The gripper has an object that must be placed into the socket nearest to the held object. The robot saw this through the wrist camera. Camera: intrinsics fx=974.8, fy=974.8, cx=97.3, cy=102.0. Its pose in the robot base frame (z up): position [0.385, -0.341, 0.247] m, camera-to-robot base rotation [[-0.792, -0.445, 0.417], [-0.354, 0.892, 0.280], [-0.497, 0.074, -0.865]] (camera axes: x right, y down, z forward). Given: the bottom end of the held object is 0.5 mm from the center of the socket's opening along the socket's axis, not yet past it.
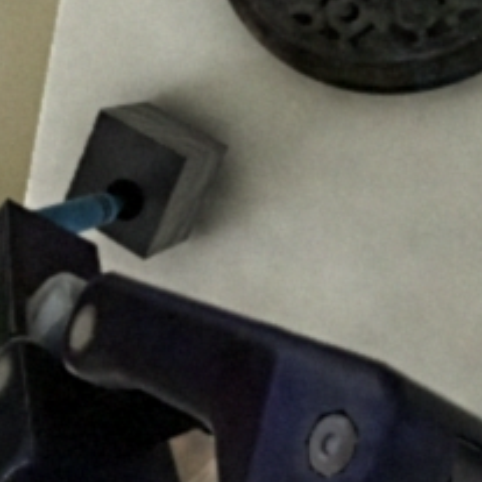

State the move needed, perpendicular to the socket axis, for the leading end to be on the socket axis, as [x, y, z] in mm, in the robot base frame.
[-1.0, -1.5, 0.0]
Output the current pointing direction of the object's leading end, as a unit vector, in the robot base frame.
[0.13, 0.15, -0.98]
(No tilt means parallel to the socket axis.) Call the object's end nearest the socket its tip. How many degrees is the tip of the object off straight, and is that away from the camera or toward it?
11°, away from the camera
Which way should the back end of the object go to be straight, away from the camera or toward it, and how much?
Away from the camera, 11 degrees.
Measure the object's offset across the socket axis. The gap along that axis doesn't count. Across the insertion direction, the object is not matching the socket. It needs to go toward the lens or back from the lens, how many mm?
Toward the lens, 1.8 mm.
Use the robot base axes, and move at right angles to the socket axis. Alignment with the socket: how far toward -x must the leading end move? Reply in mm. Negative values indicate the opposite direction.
+1.0
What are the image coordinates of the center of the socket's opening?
[124, 199]
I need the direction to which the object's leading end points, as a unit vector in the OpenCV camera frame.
[0.33, 0.00, 0.94]
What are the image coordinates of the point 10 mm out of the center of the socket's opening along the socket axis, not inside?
[105, 206]
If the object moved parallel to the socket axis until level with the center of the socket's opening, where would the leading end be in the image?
[119, 202]
